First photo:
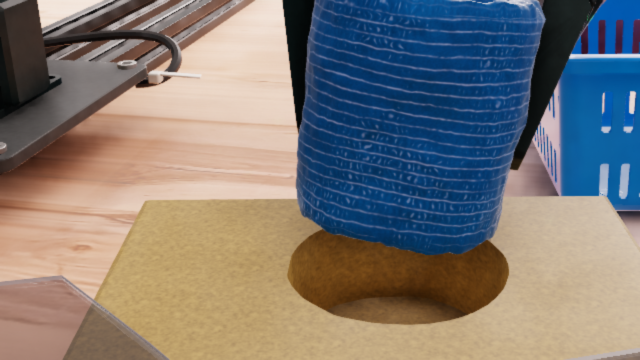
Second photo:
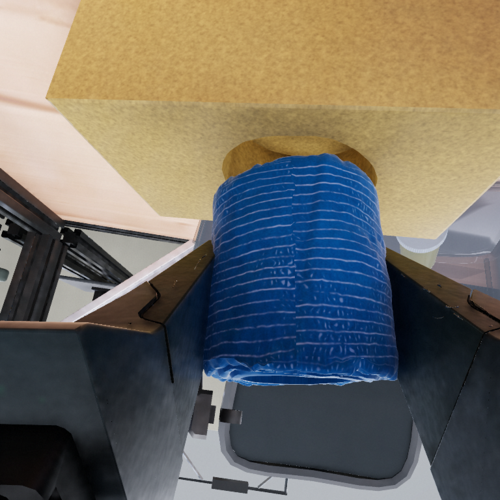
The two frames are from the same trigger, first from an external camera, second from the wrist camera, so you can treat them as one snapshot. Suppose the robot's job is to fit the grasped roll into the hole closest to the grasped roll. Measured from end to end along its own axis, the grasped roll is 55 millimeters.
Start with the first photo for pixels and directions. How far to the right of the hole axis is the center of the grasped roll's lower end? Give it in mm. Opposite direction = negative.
-0.3
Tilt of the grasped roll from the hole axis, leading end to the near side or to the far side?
Near side
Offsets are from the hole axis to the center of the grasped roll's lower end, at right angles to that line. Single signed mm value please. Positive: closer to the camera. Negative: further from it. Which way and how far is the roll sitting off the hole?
-6.1
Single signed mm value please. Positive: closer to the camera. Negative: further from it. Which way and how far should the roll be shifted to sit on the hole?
6.1
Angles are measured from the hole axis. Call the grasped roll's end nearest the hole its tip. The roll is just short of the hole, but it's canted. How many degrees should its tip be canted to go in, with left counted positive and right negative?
-7.2°
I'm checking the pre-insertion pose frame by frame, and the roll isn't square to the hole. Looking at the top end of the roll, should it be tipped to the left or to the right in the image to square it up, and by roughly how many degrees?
To the left, about 7.2°
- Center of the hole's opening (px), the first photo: (396, 263)
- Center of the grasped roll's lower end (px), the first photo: (395, 216)
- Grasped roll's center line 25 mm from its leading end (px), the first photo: (410, 114)
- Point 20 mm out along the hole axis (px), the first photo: (397, 185)
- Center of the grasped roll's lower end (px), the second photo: (292, 196)
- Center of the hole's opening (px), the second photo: (295, 179)
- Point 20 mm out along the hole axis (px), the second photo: (289, 235)
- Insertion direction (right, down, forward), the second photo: [0.14, -0.95, 0.28]
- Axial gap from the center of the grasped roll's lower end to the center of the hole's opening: 9.2 mm
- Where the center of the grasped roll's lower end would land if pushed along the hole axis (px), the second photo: (295, 170)
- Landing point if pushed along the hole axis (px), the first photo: (395, 250)
